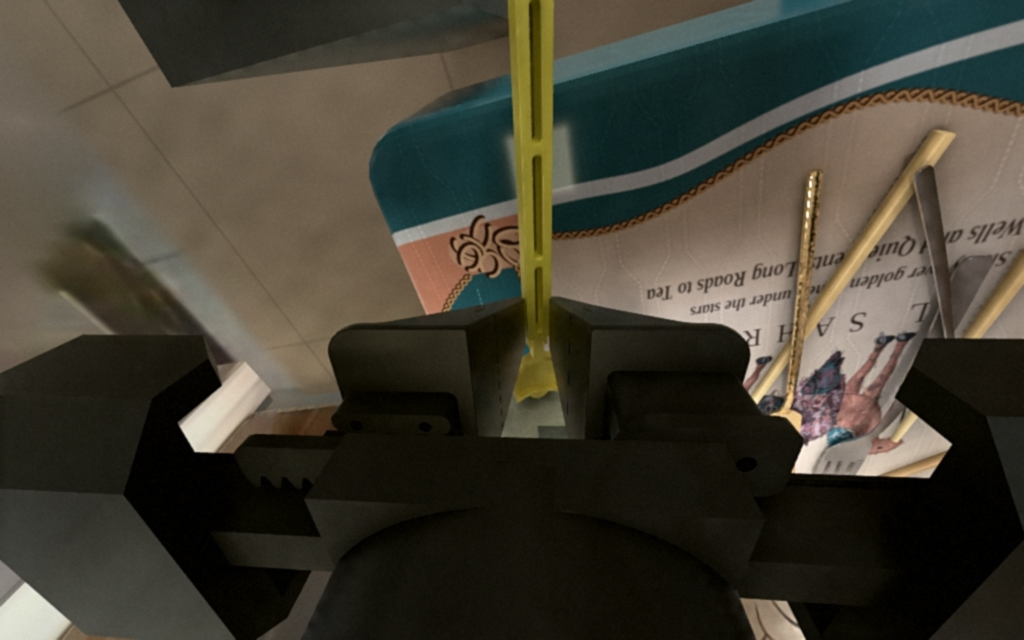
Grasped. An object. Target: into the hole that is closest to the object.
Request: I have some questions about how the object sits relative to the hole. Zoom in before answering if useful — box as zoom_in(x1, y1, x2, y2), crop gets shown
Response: zoom_in(400, 250, 690, 540)
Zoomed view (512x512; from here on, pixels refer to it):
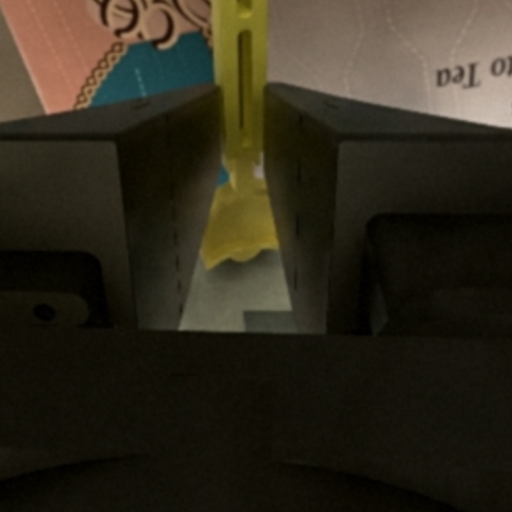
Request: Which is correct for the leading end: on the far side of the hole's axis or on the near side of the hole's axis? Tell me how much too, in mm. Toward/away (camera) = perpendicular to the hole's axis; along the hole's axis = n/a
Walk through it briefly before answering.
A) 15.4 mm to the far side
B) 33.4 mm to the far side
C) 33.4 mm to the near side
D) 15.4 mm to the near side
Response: Leading end at [243, 254], hole at [294, 322]
Gap along the axis ≈ 8.3 mm
Pushed straight in, it lands at [245, 276]
Its miss has a component of 49.6 px to the far side
Scale that way ≈ 3.23 px/mm
Offset = 49.6 / 3.23 = 15.4 mm
Answer: A
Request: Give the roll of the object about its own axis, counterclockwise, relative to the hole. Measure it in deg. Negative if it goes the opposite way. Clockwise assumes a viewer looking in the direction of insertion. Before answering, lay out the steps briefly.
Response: Across its leading end, its midline runs from [203, 265] to [281, 244]
Matched to the hole, that would run from [202, 252] to [284, 256]
So it's rolled about 23° counterclockwise
Answer: 23
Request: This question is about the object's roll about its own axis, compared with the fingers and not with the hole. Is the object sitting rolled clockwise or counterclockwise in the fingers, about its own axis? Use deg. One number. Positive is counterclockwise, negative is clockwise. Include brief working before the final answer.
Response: Across its leading end, its midline runs from [203, 265] to [281, 244]
Square in the fingers, that would run from [202, 253] to [284, 255]
So it's rolled about 21° counterclockwise
Answer: 21
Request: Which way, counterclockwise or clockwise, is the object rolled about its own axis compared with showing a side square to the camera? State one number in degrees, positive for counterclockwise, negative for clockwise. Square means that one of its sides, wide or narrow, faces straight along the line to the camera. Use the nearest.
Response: 19
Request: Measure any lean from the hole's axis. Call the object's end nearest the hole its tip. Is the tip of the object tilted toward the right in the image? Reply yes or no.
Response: no
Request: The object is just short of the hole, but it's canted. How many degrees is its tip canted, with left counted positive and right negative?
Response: +4°
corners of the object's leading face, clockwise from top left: [201, 258], [278, 238], [284, 250], [206, 271]
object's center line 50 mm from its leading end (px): [239, 90]
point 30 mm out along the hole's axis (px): [288, 233]
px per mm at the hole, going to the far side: 3.5
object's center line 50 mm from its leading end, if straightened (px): [221, 88]
